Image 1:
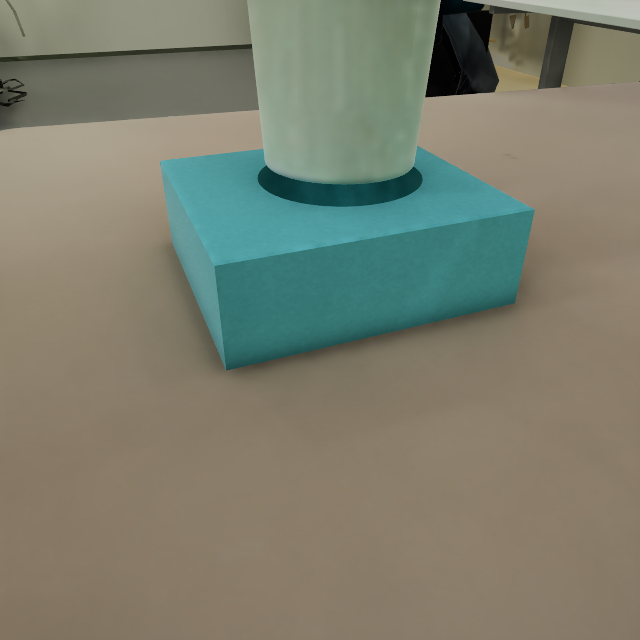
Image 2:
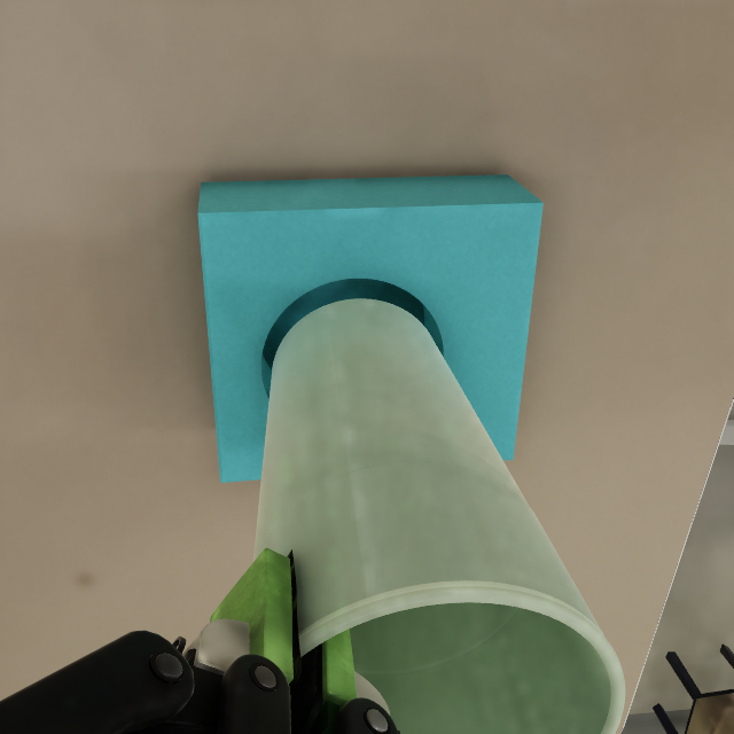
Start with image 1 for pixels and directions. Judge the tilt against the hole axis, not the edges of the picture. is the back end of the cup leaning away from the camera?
yes
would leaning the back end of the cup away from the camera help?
no
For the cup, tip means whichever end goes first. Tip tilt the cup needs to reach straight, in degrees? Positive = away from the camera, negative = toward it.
+4°
